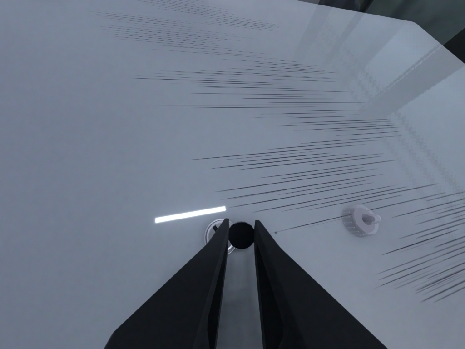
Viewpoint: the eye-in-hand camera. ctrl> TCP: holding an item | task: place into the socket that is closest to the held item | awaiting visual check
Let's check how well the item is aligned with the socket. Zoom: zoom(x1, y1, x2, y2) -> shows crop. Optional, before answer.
zoom(190, 170, 290, 270)
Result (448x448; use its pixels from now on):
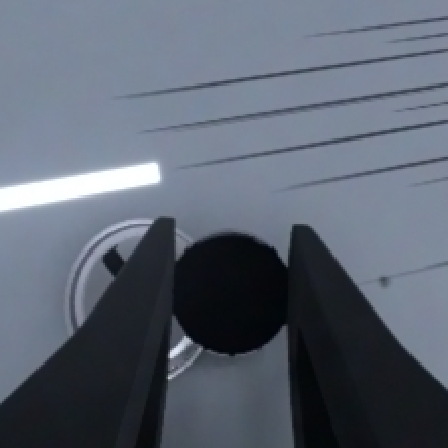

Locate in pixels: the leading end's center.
(230,287)

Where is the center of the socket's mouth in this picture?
(144,298)

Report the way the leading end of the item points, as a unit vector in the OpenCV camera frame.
[0.04, 0.03, 1.00]

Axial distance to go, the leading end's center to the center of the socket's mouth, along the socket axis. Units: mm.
Unclear from nearly end-on: about 11 to 25 mm. A side view would settle it.

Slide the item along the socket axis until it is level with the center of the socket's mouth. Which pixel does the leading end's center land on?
(211,288)

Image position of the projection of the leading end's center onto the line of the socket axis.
(155,298)

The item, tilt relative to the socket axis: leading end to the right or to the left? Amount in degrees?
Unclear from this view: probably between 1 degree right and 29 degrees right. A closer look or another angle would help.

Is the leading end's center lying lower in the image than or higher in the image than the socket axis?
Higher

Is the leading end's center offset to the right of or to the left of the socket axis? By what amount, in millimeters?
Right, 12.5 mm

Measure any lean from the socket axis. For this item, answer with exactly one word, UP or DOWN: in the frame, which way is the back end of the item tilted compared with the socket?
DOWN

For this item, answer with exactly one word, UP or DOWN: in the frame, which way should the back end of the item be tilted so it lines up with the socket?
UP
